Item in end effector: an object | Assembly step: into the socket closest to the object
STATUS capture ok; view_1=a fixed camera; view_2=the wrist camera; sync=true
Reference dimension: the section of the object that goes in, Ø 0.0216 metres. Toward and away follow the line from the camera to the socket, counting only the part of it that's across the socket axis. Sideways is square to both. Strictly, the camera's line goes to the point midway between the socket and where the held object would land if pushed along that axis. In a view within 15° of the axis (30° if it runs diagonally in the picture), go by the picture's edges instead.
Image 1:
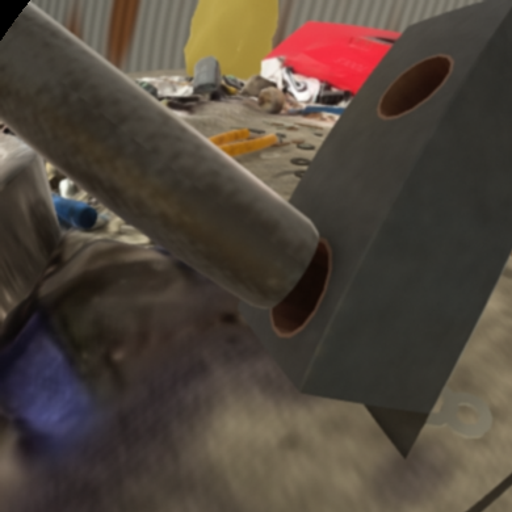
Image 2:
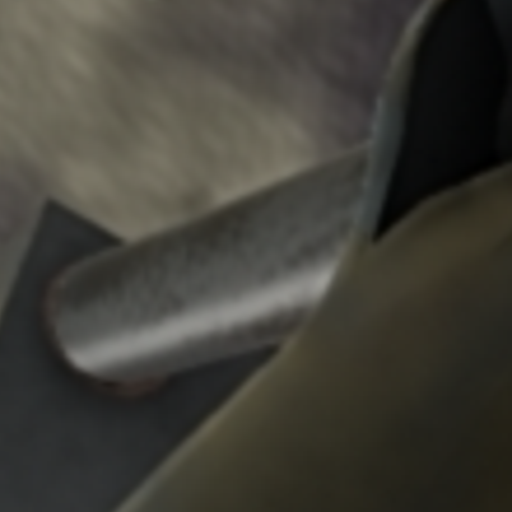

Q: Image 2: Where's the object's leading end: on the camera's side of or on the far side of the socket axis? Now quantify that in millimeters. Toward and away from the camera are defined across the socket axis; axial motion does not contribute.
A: camera's side, 3.6 mm
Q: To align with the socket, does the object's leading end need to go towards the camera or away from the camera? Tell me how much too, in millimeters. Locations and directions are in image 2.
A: away, 3.6 mm
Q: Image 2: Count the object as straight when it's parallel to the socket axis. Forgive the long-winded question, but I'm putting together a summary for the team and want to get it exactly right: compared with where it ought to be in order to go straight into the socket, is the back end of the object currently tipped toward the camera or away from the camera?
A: Toward
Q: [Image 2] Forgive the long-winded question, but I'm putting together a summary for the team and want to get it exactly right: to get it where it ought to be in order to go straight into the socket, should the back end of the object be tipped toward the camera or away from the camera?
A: Away
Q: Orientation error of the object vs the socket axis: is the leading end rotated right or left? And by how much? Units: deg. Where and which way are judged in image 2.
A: left, 11 degrees
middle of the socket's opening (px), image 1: (297, 285)
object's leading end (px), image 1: (289, 268)
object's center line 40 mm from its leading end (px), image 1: (140, 160)
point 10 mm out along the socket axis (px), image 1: (260, 269)
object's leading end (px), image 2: (107, 322)
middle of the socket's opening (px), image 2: (113, 326)
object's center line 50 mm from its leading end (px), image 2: (272, 265)
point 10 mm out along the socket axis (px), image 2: (137, 304)
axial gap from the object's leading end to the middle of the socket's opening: 4.9 mm
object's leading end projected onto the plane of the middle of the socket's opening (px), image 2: (95, 332)
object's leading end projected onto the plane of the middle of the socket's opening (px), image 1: (307, 276)
